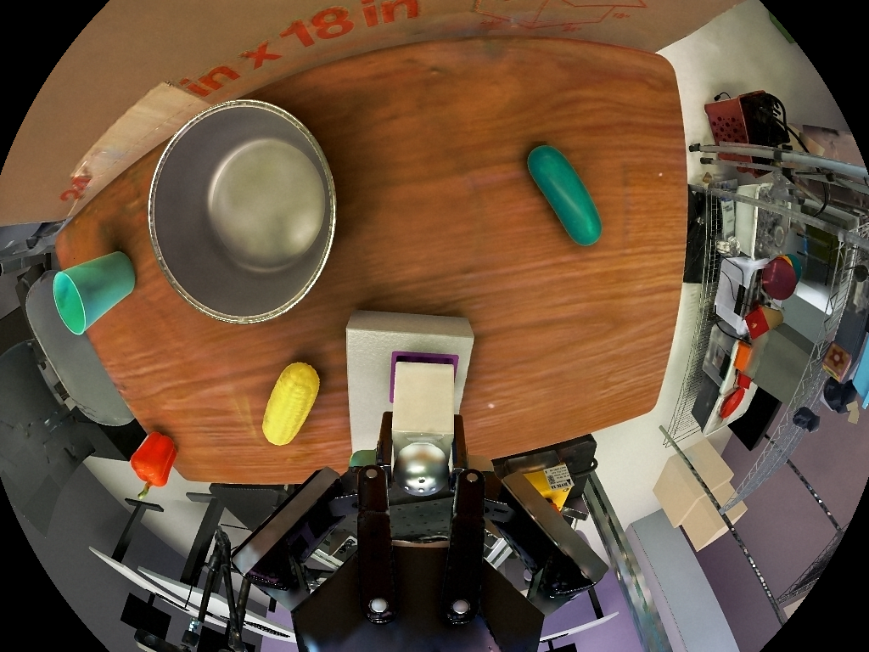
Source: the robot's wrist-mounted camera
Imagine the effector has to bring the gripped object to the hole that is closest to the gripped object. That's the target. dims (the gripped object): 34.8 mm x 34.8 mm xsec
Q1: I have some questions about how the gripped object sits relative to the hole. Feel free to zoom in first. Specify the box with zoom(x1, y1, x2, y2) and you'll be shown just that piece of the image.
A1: zoom(320, 290, 550, 520)
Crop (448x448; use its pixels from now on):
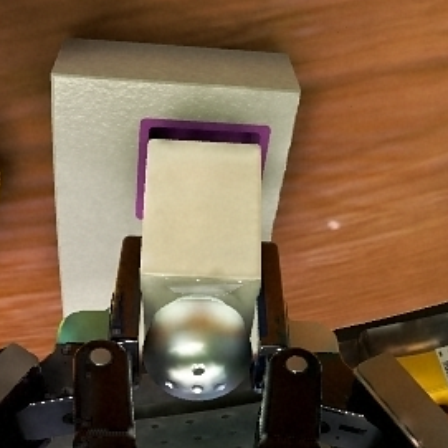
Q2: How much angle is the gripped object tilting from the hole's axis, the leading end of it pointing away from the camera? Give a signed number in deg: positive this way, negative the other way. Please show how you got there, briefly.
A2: If it were straight, the gripped object would be seen about 38° from end-on
It's seen about 36° from end-on
Its back end leans 38 - 36 = 2° towards the camera, so its leading end points away from the camera
Answer: 2
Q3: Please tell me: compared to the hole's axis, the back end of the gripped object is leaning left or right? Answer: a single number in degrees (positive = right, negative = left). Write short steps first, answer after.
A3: Leading end at (202, 186)
50 mm back along its center line: (198, 299)
If it were straight, that would be at (210, 302)
The difference has a component of 11.0 px left
At about 3.89 px/mm, that's 11.0 / 3.89 = 2.8 mm
Its back end leans asin(2.8 / 50) = 3° that way, so its leading end points right
Answer: -3
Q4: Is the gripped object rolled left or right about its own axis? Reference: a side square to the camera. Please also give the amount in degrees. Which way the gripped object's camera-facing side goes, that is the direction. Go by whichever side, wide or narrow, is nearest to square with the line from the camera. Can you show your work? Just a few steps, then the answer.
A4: Across its leading end, its midline runs from (148, 182) to (255, 188)
Square to the camera, that would run from (148, 183) to (256, 187)
So it's rolled about 1° right
Answer: 1° right
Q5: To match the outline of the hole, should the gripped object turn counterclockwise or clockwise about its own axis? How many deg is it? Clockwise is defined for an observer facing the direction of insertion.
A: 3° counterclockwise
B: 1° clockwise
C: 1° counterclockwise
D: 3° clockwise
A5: D
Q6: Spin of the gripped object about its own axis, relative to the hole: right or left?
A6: Left
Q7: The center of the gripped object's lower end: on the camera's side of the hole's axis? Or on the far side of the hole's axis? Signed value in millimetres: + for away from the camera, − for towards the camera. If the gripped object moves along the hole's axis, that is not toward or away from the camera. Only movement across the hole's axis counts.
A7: -2.2
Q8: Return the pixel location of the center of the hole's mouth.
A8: (200, 175)
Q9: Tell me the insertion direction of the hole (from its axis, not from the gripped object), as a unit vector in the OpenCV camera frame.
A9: [-0.07, -0.45, 0.89]
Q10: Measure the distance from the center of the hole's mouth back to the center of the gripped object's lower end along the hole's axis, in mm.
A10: 8.9
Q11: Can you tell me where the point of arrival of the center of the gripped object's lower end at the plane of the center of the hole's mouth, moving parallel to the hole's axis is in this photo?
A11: (200, 169)
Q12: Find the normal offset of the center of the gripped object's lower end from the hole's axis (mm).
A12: 2.2
